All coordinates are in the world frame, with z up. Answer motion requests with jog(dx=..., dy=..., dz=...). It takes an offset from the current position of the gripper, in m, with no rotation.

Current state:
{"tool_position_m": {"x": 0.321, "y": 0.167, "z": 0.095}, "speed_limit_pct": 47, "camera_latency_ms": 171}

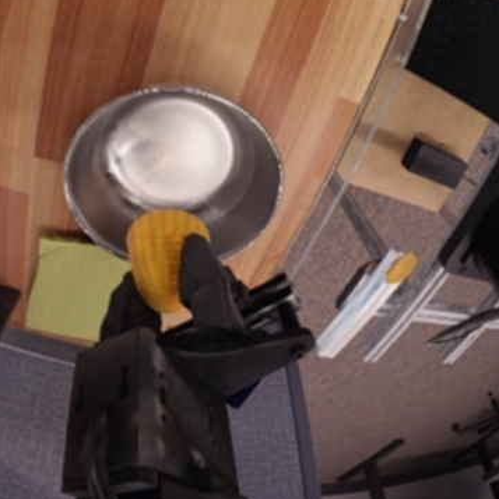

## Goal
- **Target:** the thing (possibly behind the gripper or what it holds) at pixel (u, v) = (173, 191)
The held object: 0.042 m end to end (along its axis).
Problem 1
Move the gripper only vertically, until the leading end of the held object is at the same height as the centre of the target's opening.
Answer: jog(dx=0.000, dy=0.000, dz=-0.028)
